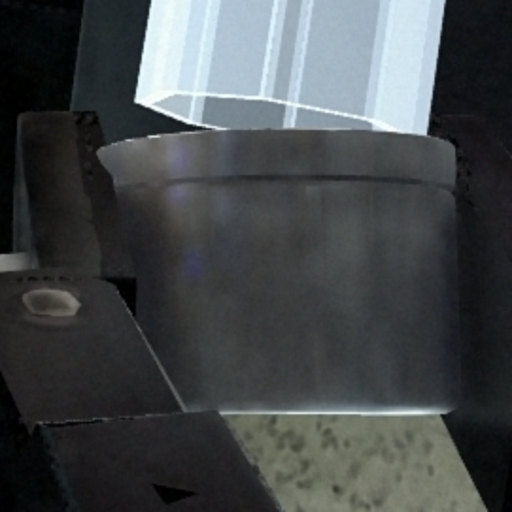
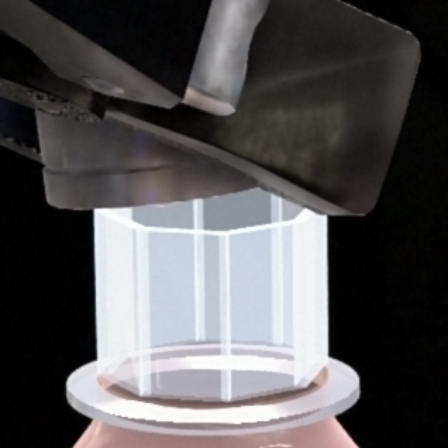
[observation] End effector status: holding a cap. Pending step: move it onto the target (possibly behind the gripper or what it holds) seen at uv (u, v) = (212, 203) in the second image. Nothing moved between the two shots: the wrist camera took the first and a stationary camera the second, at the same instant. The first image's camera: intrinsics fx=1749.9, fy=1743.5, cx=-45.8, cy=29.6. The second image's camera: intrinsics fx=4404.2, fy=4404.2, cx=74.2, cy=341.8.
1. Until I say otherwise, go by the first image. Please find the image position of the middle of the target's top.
(274, 123)
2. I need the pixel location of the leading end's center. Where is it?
(270, 148)
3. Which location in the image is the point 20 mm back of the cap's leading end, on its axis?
(279, 374)
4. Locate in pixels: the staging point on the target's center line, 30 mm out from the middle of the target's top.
(227, 450)
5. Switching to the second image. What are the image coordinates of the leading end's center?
(187, 185)
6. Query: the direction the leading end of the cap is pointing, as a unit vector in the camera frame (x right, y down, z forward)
[0.17, 0.97, 0.16]
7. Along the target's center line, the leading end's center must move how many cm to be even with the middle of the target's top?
0.30 cm
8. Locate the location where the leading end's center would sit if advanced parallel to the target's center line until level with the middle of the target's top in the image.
(188, 210)
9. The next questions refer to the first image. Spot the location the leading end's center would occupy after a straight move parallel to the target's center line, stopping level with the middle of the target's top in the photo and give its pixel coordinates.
(274, 116)
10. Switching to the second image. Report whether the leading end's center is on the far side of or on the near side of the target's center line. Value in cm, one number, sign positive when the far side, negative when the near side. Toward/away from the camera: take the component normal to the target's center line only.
-0.30
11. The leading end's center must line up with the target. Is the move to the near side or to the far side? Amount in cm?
far side, 0.30 cm
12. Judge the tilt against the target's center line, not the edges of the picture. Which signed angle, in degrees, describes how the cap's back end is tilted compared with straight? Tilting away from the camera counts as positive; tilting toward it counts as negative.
+6.9°
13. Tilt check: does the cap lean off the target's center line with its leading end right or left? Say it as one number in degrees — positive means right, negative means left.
7.7
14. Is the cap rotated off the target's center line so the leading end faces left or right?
right
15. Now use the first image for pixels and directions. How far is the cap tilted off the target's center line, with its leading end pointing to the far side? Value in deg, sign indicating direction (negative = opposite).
0.5
